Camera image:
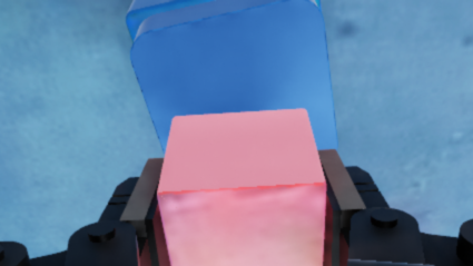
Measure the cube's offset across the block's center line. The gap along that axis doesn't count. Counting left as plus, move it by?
-1.0 mm

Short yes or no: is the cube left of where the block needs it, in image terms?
Yes

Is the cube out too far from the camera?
Yes

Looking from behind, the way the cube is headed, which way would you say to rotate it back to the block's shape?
Counterclockwise.
